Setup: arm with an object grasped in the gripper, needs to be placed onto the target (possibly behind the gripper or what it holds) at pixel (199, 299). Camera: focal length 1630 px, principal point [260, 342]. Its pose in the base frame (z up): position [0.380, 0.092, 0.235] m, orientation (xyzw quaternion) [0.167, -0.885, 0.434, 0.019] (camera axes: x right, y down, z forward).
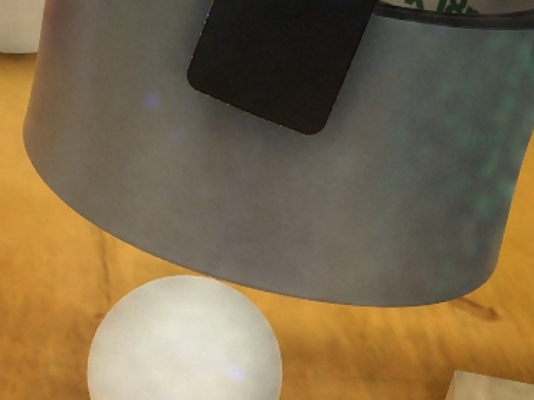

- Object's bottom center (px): [264, 184]
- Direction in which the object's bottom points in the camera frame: [-0.25, 0.86, 0.44]
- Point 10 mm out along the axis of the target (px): [207, 258]
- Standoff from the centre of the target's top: 32 mm
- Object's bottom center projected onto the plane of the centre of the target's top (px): [234, 320]
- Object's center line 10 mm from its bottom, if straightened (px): [274, 138]
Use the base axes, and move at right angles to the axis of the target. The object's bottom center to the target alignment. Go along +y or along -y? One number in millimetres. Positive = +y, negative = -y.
-3
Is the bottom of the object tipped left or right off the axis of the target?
Left
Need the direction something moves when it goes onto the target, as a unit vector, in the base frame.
[0.00, 0.00, -1.00]
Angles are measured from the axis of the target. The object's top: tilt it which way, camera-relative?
Toward the camera.
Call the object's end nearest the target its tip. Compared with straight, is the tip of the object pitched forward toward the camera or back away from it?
The tip is pitched forward toward the camera.
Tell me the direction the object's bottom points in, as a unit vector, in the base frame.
[0.01, 0.21, -0.98]
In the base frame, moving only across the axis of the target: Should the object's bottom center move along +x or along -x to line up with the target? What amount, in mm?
+x, 8 mm
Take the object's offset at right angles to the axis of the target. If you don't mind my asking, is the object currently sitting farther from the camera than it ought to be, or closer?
closer
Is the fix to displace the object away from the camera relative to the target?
Yes
